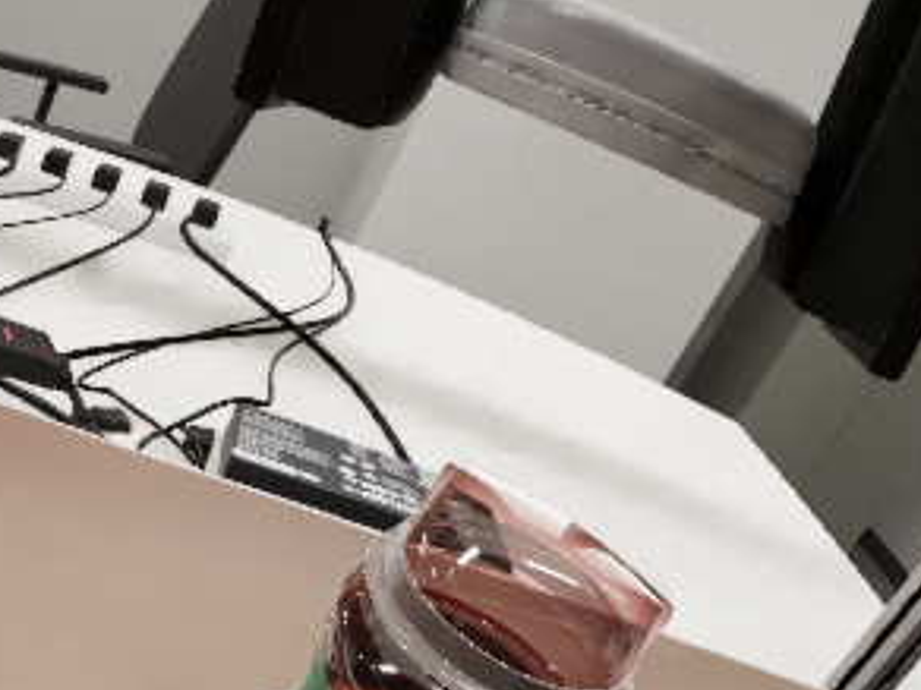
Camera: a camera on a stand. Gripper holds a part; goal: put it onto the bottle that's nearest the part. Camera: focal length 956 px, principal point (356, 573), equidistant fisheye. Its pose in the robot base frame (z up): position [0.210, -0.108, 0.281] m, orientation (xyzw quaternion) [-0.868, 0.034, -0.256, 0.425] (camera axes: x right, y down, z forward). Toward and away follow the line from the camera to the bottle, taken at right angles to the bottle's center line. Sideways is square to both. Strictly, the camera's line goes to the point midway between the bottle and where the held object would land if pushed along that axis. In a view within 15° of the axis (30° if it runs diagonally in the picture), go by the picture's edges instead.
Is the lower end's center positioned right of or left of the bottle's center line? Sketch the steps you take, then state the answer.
Lower end at (613, 144), bottle at (561, 536)
Gap along the axis ≈ 45.7 mm
Pushed straight on, it lands at (425, 480)
Its miss has a component of 145.3 px left
Scale that way ≈ 8.02 px/mm
Offset = 145.3 / 8.02 = 18.1 mm
So: left
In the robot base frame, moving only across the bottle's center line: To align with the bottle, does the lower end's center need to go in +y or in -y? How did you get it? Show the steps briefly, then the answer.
Move right ≈ 18.1 mm, along [0.77, -0.63, 0.00]
Move away from the camera ≈ 7.4 mm, along [0.63, 0.77, 0.00]
y: 18.1 × -0.63 + 7.4 × 0.77 = -5.7 mm
So: -y
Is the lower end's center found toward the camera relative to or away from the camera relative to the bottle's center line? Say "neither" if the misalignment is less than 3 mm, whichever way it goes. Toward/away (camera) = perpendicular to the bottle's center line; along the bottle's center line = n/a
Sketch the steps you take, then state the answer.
Lower end at (613, 144), bottle at (561, 536)
Gap along the axis ≈ 45.7 mm
Pushed straight on, it lands at (425, 480)
Its miss has a component of 23.0 px toward the camera
Scale that way ≈ 3.13 px/mm
Offset = 23.0 / 3.13 = 7.3 mm
So: toward
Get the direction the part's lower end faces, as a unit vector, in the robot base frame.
[0.09, -0.03, -1.00]
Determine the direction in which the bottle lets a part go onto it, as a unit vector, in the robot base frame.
[0.00, 0.00, -1.00]
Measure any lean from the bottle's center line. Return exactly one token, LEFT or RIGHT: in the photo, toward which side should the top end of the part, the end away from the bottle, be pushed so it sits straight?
RIGHT
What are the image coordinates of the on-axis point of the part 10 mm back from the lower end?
(649, 62)
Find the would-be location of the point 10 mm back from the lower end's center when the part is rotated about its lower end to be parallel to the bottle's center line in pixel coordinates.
(656, 66)
